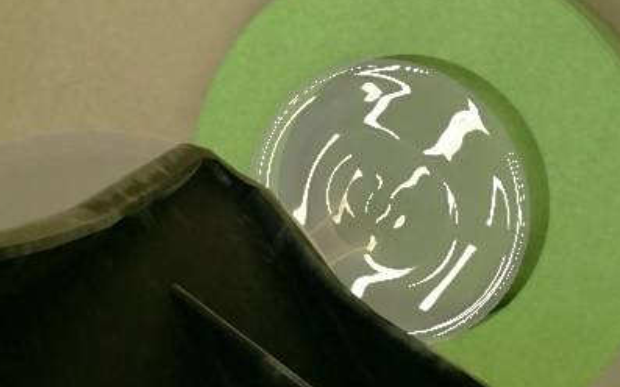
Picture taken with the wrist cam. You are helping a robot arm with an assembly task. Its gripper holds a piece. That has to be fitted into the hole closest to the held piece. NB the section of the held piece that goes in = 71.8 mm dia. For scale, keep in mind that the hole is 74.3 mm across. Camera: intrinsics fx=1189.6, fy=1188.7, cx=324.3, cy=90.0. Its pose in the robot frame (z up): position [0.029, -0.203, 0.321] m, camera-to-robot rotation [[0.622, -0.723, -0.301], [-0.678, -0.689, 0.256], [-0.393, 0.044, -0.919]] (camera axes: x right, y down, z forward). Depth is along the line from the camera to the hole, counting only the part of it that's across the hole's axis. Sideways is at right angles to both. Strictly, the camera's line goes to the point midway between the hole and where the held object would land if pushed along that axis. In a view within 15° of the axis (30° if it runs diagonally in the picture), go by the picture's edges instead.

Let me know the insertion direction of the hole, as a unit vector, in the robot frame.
[0.00, 0.00, -1.00]
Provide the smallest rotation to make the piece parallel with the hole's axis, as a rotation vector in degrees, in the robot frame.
[-5, 1, 0]
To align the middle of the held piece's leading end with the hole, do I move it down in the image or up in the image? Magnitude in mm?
Down, 1 mm
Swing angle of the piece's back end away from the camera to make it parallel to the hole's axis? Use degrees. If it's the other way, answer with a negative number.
1
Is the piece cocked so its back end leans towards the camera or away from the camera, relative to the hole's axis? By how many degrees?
Towards, 1°
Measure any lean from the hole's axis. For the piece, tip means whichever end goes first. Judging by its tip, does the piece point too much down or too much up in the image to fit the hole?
up
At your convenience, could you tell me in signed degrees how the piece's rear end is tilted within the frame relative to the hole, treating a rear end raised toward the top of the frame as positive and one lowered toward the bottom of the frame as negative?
-5°
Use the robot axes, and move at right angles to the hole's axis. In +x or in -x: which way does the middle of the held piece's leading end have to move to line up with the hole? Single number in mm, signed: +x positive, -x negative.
-1
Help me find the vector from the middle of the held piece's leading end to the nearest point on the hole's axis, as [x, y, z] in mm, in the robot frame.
[-0.6, -0.4, 0.0]
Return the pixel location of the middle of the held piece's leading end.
(385, 203)
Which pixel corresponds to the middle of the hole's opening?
(407, 197)
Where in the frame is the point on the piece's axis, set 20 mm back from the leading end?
(360, 221)
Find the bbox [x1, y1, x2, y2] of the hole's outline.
[278, 54, 549, 339]
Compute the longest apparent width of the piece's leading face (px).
292 px
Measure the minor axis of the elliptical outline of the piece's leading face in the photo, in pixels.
270 px
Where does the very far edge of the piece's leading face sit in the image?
(264, 250)
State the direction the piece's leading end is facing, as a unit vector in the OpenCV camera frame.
[0.35, -0.12, 0.93]
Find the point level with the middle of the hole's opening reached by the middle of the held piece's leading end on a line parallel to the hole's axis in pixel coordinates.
(407, 195)
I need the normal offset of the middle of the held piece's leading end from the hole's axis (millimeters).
1 mm
